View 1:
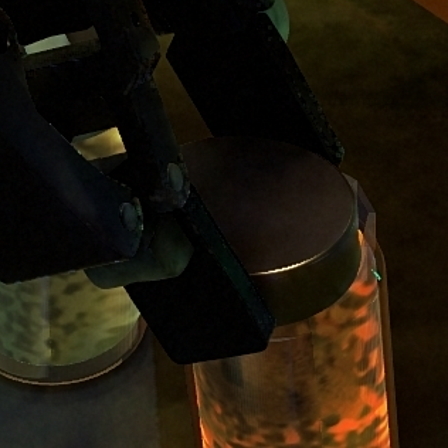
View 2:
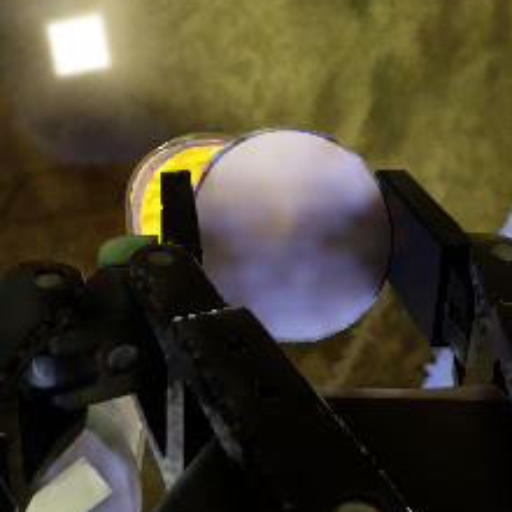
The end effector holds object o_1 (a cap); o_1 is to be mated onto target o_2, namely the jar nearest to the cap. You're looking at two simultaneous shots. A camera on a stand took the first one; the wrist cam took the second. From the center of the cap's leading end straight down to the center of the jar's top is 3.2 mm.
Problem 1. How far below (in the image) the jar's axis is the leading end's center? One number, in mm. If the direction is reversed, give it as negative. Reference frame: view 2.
2.0

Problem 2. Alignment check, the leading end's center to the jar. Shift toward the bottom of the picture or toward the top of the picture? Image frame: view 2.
Up

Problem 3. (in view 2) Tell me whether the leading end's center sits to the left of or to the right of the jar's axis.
Right

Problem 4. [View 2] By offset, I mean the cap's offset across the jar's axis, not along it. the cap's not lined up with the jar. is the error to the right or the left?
to the right

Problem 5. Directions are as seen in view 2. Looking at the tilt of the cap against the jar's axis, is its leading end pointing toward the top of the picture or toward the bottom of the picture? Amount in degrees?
0 degrees
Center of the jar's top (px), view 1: (275, 218)
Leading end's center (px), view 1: (243, 254)
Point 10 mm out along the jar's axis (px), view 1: (274, 181)
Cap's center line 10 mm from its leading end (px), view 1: (243, 214)
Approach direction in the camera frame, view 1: [0.01, 0.79, 0.62]
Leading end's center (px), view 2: (280, 227)
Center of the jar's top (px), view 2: (214, 218)
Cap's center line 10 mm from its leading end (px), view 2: (286, 229)
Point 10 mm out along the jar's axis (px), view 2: (218, 219)
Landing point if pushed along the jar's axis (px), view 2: (277, 227)
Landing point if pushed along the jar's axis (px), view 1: (243, 266)
